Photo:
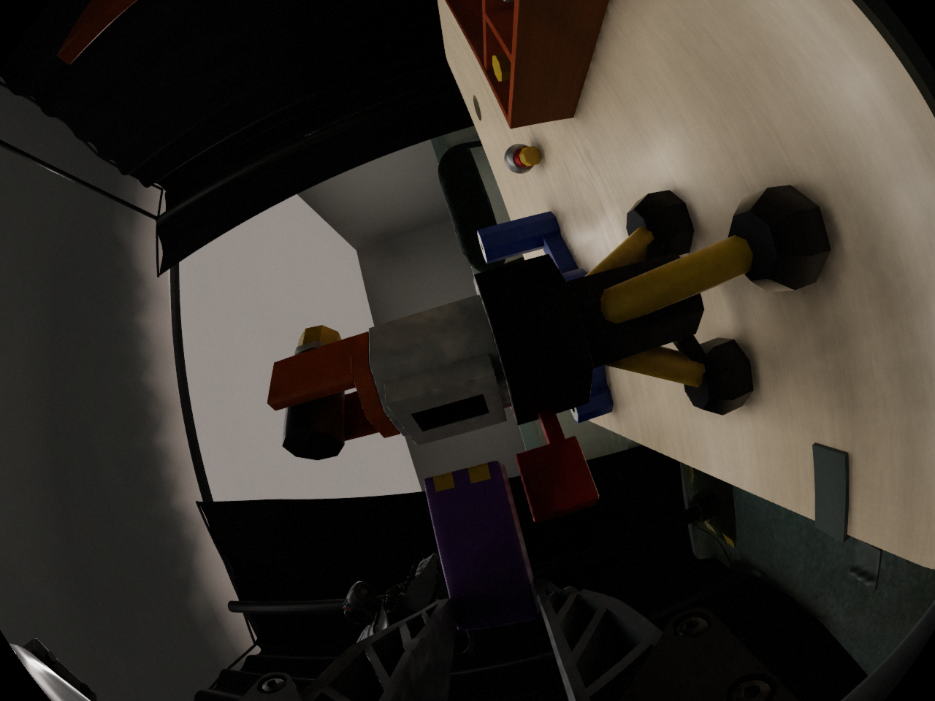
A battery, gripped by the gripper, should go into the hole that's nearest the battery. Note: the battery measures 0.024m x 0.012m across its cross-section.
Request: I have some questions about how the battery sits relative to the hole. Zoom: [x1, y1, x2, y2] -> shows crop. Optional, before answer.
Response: [230, 311, 620, 701]
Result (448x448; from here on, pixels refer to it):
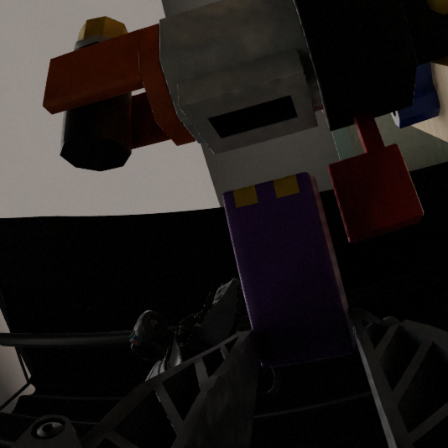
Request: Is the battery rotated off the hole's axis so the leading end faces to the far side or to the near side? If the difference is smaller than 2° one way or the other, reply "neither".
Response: near side
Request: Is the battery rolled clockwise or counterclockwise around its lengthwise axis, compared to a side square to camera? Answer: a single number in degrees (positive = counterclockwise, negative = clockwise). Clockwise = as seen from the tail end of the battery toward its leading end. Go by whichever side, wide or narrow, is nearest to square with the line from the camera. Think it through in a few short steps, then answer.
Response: Across its leading end, its midline runs from [227, 193] to [311, 172]
Square to the camera, that would run from [225, 192] to [312, 173]
So it's rolled about 13° counterclockwise
Answer: 13
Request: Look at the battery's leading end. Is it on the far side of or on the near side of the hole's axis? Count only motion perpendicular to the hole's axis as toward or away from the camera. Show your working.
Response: Leading end at [268, 183], hole at [254, 118]
Gap along the axis ≈ 22.7 mm
Pushed straight in, it lands at [254, 114]
Its miss has a component of 3.4 px to the near side
Scale that way ≈ 1.78 px/mm
Offset = 3.4 / 1.78 = 1.9 mm
Answer: near side
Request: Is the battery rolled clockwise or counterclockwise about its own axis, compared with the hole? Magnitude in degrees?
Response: counterclockwise, 5°
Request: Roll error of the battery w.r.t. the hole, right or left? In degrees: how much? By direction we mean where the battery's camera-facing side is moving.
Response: left, 5°
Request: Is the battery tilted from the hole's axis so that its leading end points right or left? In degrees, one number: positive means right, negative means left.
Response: -1
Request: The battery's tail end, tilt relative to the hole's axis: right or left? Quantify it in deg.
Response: right, 1°
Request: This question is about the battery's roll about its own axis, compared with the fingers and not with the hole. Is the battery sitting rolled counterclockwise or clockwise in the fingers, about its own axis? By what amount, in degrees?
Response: counterclockwise, 5°
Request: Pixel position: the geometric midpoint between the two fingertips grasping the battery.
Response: [304, 324]
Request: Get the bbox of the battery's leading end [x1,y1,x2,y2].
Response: [220, 169, 315, 194]
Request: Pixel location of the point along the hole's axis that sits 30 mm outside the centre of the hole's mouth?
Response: [273, 210]
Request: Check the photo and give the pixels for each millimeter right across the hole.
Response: 3.3
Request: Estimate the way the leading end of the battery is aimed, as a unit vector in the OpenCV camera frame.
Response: [-0.22, -0.88, 0.43]
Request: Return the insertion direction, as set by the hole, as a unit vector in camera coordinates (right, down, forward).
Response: [-0.19, -0.73, 0.65]
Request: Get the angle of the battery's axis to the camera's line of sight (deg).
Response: 82°
